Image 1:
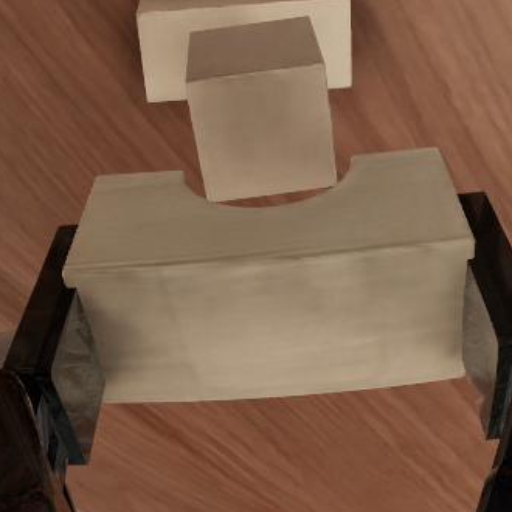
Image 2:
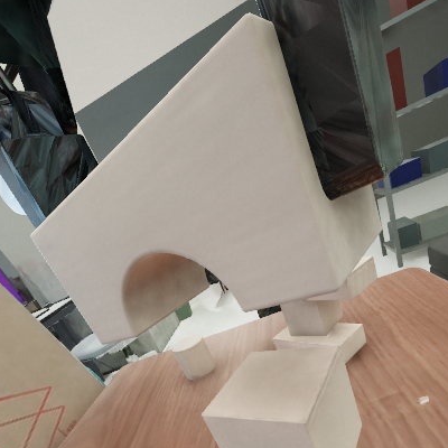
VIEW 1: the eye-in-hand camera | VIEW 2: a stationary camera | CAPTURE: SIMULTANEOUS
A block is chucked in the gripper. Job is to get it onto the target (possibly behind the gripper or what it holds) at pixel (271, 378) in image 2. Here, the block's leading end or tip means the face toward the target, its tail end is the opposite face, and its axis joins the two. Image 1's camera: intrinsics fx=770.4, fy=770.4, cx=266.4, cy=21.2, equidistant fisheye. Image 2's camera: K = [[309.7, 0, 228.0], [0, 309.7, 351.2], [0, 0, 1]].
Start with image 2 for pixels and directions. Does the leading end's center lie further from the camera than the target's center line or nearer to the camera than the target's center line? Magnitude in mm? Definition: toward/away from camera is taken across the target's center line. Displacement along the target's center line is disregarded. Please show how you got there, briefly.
Image 2: leading end at (221, 297), target at (271, 378)
Image 1: leading end at (273, 229), target at (264, 137)
Let g be the gap along the axis, d the offset away from image 2's camera, and s the offset to the right in image 2
s ≈ -3.5 mm
In image 2 it looks 20.4 mm out along the axis: 0.86 g + 0.52 d + 0.01 s = 20.4
In image 1 it looks 17.2 mm out along the axis: 0.49 g - 0.68 d - 0.55 s = 17.2
Solving: g = 26.0 mm, d = -3.7 mm
So: 3.7 mm nearer
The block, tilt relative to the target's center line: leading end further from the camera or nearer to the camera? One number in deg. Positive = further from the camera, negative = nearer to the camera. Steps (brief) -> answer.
If it were straight, the block would be seen about 76° from end-on
It's seen about 79° from end-on
Its tail end leans 79 - 76 = 3° further from the camera, so its leading end points nearer to the camera
So: -3
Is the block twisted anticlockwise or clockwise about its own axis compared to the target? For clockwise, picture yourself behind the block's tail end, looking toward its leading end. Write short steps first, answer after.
Across its leading end, its midline runs from (141, 319) to (366, 255)
Matched to the target, that would run from (139, 321) to (367, 253)
So it's rolled about 2° clockwise
So: clockwise
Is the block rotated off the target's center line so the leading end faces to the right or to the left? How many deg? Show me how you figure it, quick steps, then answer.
Leading end at (221, 297)
20 mm back along its center line: (178, 204)
If it were straight, that would be at (181, 203)
The difference has a component of 2.8 px to the left
At about 5.13 px/mm, that's 2.8 / 5.13 = 0.5 mm
Its tail end leans asin(0.5 / 20) = 1° that way, so its leading end points to the right
So: 1° right
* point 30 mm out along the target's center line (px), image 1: (273, 219)
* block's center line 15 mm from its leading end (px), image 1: (273, 280)
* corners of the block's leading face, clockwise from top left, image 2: (100, 346), (174, 298), (383, 230), (340, 292)
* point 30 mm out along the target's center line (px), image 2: (227, 271)
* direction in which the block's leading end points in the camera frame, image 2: [0.41, 0.84, 0.35]
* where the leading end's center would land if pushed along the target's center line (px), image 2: (261, 390)
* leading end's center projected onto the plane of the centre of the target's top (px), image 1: (264, 158)
